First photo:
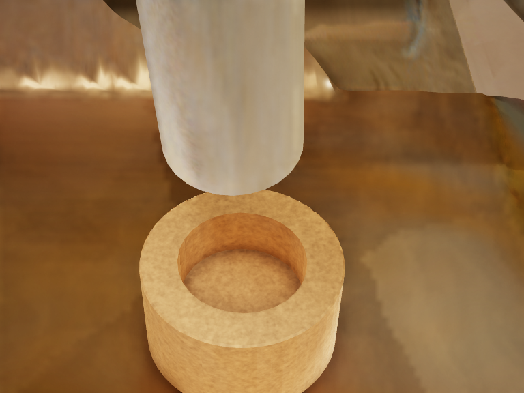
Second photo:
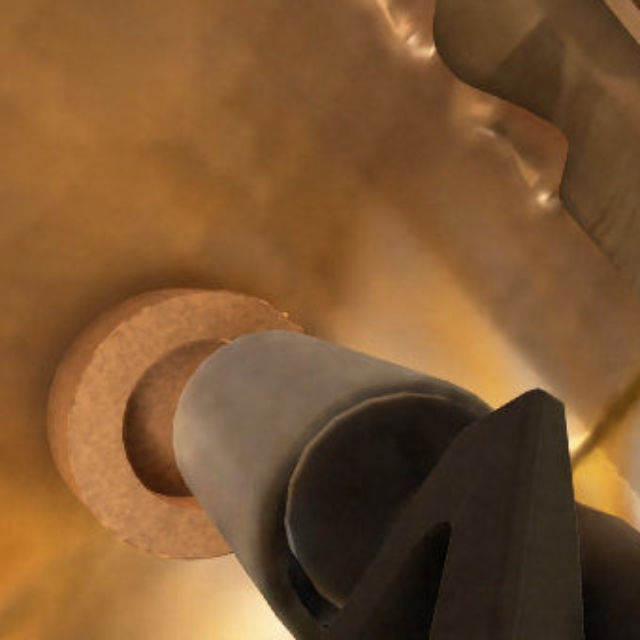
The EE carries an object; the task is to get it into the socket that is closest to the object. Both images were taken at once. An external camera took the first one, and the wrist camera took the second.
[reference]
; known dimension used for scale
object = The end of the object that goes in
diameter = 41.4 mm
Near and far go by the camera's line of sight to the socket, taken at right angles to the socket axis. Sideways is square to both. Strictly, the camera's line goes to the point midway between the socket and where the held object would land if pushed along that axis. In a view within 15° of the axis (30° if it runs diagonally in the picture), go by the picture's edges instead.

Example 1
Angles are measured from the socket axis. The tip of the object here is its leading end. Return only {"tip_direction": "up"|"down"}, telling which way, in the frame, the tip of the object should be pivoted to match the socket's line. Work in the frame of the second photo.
{"tip_direction": "down"}

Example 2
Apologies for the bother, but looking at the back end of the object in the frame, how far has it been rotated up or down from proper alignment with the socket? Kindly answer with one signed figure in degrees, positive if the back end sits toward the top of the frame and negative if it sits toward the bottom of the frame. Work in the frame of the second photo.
-4.8°

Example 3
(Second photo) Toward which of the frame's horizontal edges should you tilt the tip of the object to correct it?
Toward the bottom edge

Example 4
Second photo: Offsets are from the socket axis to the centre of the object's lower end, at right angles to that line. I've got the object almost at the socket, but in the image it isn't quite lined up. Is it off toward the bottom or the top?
top

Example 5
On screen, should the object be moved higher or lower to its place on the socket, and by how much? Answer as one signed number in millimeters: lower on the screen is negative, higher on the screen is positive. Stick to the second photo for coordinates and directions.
-5 mm

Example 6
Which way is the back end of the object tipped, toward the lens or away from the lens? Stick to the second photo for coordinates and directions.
Toward the lens
